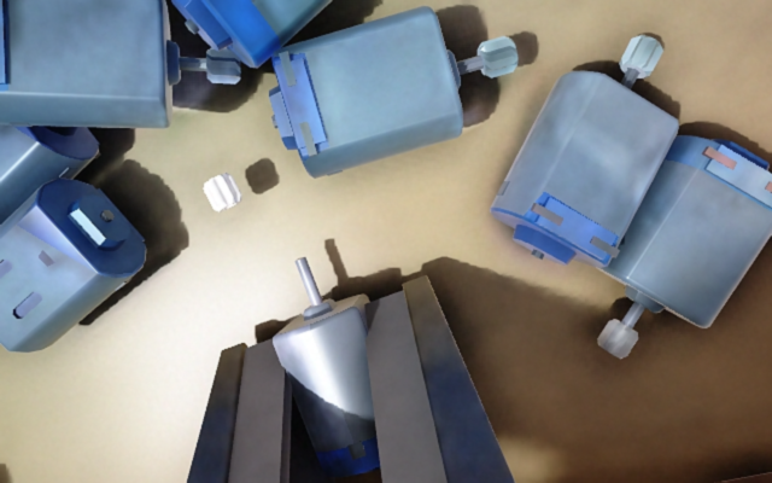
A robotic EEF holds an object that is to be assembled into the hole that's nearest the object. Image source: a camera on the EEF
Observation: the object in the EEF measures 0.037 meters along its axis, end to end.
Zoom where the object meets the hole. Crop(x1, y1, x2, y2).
crop(140, 100, 450, 410)
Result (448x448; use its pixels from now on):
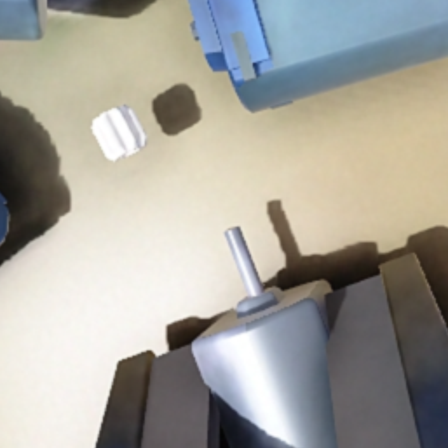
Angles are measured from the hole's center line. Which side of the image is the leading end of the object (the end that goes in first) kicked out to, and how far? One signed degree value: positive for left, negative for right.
-6.2°
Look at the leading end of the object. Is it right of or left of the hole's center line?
Right
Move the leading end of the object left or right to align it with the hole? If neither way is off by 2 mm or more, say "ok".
Left
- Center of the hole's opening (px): (130, 153)
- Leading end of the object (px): (230, 227)
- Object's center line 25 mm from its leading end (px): (309, 430)
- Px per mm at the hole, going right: 9.1
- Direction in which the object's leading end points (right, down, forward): [-0.36, -0.93, -0.03]
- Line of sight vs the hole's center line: 82.1°
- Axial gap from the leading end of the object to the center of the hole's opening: 13 mm
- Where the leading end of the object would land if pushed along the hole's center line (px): (179, 128)
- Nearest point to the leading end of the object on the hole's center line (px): (181, 252)
